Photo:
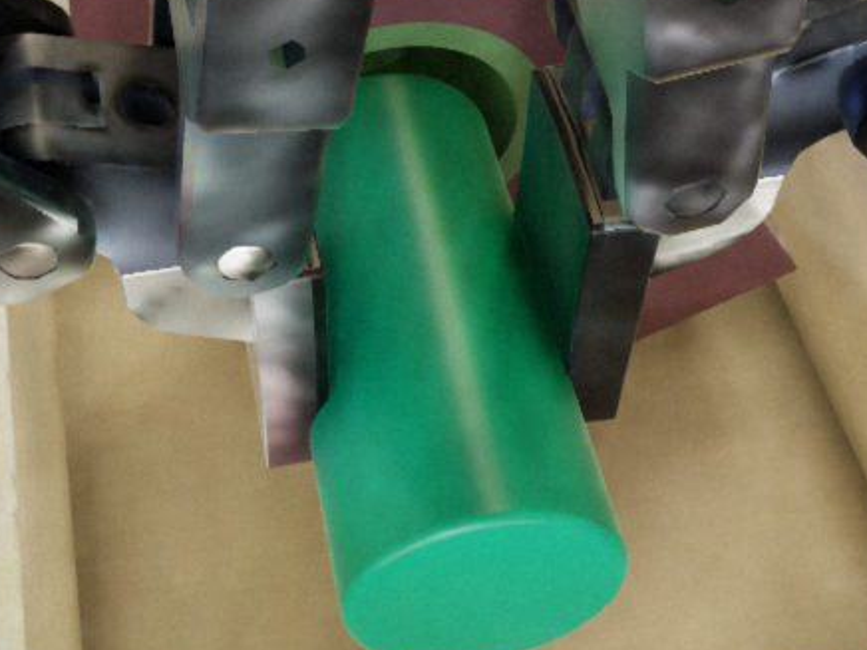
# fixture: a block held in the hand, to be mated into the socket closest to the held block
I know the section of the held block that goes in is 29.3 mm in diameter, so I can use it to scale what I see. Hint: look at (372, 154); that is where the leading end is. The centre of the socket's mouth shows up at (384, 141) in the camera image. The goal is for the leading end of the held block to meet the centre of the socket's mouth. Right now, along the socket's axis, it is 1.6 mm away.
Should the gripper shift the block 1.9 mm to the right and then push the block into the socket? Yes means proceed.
No. Swing the block's tail end 4° further from the camera, pivoting on its leading end. Then make that move, and push it straight in.
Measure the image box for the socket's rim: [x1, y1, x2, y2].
[252, 46, 516, 224]
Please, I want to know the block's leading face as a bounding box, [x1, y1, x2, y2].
[259, 69, 485, 230]
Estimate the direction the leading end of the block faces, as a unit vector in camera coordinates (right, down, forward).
[-0.10, -0.70, 0.71]
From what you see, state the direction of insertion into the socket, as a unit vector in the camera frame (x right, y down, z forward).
[-0.11, -0.74, 0.66]
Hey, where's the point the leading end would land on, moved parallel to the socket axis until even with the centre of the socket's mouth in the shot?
(370, 144)
